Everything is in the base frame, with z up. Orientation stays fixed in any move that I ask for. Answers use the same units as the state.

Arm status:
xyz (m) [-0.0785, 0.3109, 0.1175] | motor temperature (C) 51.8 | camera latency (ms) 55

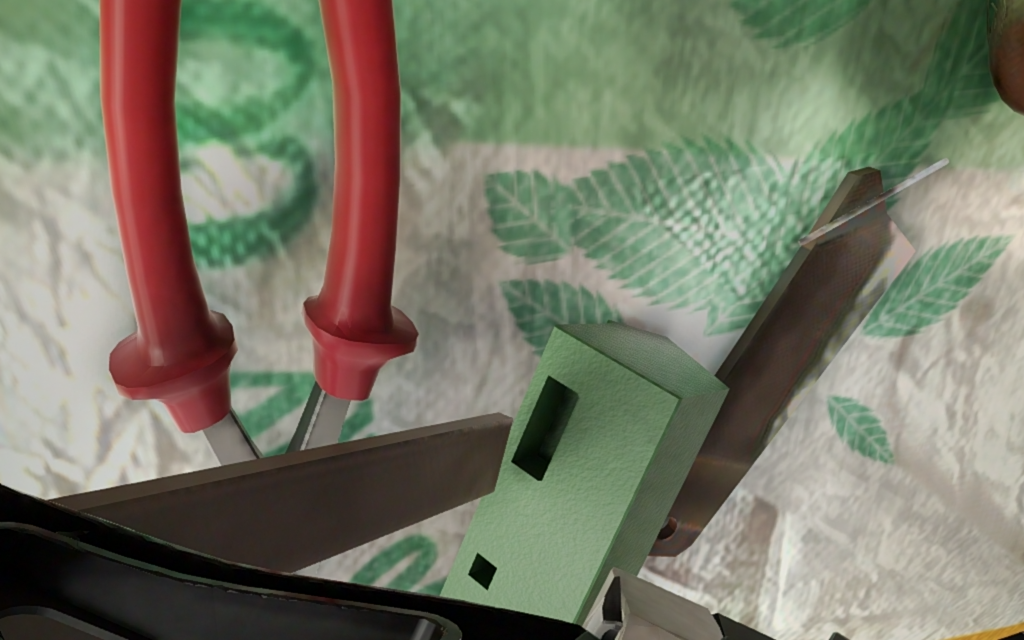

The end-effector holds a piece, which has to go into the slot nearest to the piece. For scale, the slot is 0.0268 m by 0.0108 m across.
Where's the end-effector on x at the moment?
-0.0785 m
